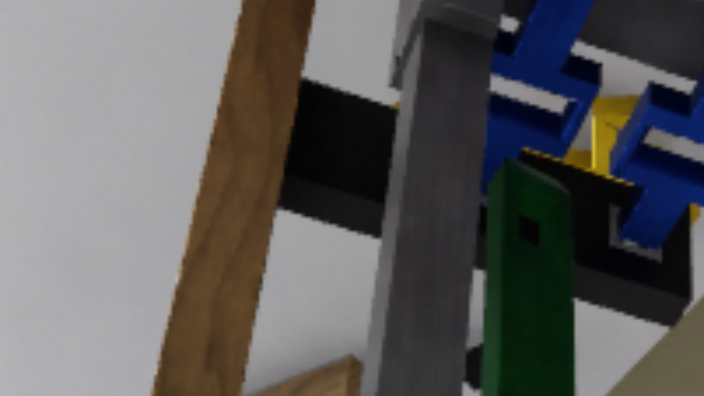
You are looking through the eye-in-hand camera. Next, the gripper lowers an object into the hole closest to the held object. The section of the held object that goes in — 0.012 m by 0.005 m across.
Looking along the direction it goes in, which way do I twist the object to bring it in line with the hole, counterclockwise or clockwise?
Twist it 9.9° counterclockwise.
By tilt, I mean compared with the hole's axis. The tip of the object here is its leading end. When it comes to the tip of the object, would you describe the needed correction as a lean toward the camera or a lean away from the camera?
Toward
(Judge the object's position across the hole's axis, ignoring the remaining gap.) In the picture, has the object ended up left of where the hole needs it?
No
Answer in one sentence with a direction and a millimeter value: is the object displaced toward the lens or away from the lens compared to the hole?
It is displaced 2 mm toward the lens.
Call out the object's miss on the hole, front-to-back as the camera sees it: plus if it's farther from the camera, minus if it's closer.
-2 mm
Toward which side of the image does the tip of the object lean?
Left
